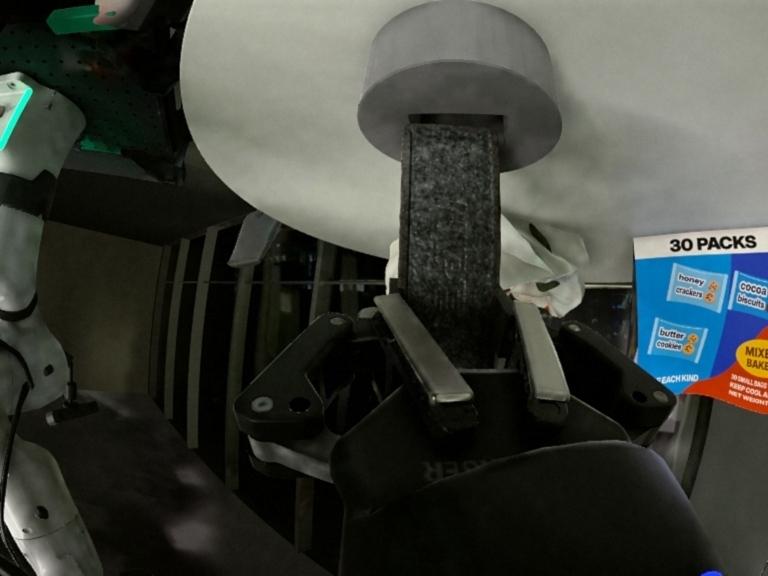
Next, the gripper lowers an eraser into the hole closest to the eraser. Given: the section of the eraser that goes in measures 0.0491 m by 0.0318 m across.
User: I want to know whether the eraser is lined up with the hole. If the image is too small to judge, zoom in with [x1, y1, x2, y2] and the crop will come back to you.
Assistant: [320, 70, 650, 400]
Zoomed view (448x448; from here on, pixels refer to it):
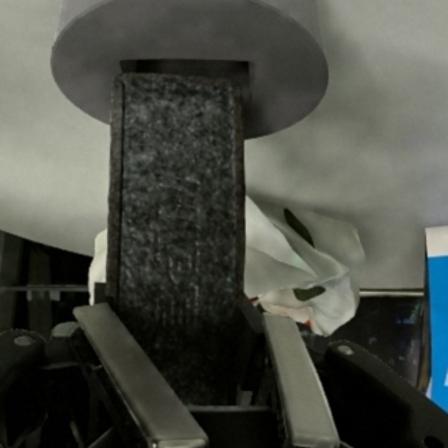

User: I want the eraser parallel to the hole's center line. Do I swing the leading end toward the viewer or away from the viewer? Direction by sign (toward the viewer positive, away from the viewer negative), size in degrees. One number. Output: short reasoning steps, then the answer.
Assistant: If it were straight, the eraser would be seen about 57° from end-on
It's seen about 65° from end-on
Its rear end leans 65 - 57 = 8° away from the viewer, so its leading end points toward the viewer
Final answer: -8

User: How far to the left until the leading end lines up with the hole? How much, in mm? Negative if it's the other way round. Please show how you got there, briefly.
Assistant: Leading end at [173, 90], hole at [189, 84]
Gap along the axis ≈ 3.7 mm
Pushed straight in, it lands at [173, 82]
Its miss has a component of 15.3 px to the left
Scale that way ≈ 2.48 px/mm
Offset = 15.3 / 2.48 = 6.2 mm
Final answer: -6.2

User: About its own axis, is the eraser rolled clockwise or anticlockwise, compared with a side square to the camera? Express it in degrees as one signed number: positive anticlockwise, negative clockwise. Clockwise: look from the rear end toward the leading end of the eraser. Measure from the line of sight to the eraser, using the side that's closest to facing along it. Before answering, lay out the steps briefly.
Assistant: Across its leading end, its midline runs from [116, 88] to [229, 94]
Square to the camera, that would run from [117, 90] to [230, 91]
So it's rolled about 6° clockwise
Final answer: -6

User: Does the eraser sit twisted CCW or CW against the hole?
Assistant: It sits twisted 11° CW.

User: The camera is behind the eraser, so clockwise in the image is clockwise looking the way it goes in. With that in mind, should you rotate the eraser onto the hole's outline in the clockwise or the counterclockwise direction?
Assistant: Rotate it in the counterclockwise direction.

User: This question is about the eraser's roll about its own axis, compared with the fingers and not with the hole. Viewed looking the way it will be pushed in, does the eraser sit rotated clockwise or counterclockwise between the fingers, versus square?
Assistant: counterclockwise

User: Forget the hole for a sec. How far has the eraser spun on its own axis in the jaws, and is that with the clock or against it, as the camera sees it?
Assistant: 5 degrees against the clock
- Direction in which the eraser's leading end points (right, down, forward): [0.04, -1.00, -0.02]
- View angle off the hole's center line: 56°
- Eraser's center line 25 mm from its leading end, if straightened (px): [170, 144]
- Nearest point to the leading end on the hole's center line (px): [189, 91]
